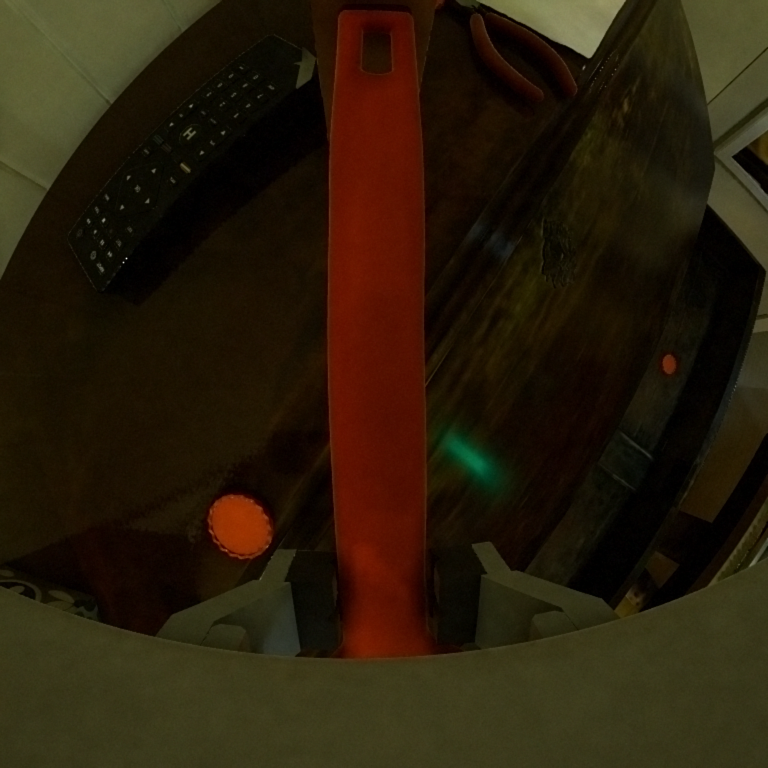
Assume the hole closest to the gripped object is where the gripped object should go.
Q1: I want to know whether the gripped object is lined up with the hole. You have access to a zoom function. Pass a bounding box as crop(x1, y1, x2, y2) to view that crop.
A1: crop(250, 0, 530, 280)
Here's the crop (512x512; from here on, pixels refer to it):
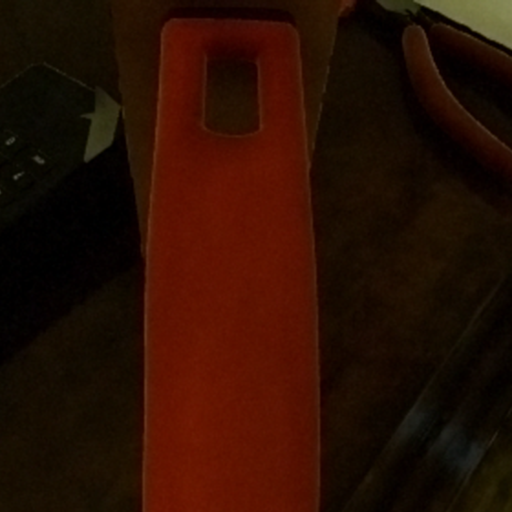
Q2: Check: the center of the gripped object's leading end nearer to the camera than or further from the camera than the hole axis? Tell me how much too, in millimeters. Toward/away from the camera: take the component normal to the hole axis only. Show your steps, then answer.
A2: Leading end at [230, 27], hole at [228, 23]
Gap along the axis ≈ 7.7 mm
Pushed straight in, it lands at [229, 5]
Its miss has a component of 18.2 px nearer to the camera
Scale that way ≈ 4.1 px/mm
Offset = 18.2 / 4.1 = 4.4 mm
Answer: nearer, 4.4 mm
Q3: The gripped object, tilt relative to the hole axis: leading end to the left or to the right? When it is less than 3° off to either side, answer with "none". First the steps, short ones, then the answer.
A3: Leading end at [230, 27]
50 mm back along its center line: [233, 234]
If it were straight, that would be at [235, 231]
The difference has a component of 2.0 px to the left
At about 7.61 px/mm, that's 2.0 / 7.61 = 0.3 mm
Its rear end leans asin(0.3 / 50) = 0° that way
Answer: none
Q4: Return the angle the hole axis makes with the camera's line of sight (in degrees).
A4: 34°
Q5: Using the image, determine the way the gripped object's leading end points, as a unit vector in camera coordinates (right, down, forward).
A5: [-0.02, -1.00, 0.01]
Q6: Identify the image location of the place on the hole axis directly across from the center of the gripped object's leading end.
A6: [229, 45]
